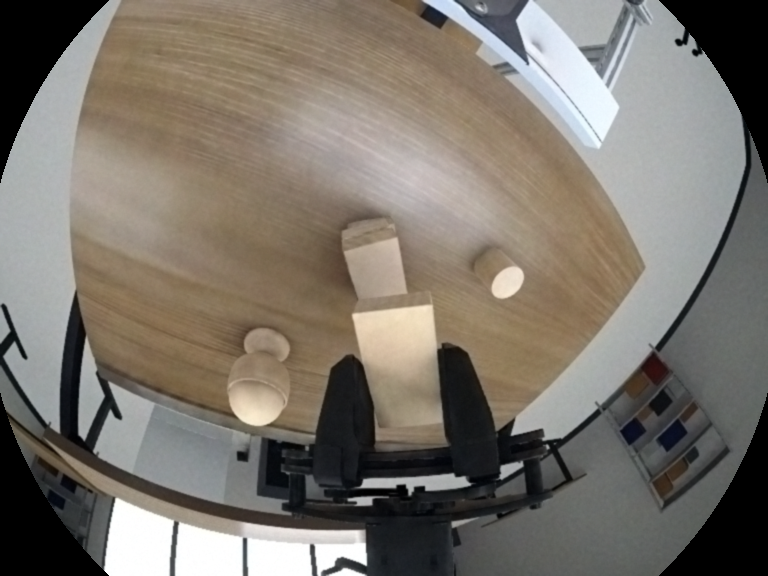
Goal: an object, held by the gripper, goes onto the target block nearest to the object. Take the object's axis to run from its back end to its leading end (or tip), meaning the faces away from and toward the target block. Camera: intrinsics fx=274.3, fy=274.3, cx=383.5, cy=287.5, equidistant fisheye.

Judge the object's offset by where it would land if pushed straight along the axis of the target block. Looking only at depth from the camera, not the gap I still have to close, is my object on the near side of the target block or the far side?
It's on the far side.
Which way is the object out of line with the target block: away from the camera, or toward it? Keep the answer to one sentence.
It is out of line away from the camera.
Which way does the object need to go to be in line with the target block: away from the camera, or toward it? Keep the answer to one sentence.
It needs to go toward the camera.
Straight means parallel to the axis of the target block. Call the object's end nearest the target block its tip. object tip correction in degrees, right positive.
-10
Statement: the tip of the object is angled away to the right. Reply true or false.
true
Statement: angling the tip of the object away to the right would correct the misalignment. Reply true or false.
false
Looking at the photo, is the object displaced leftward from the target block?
No
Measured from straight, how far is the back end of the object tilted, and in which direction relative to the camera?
18°, toward the camera
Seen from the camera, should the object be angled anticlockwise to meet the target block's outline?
Yes
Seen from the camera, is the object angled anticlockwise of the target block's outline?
No
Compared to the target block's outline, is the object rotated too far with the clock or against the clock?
with
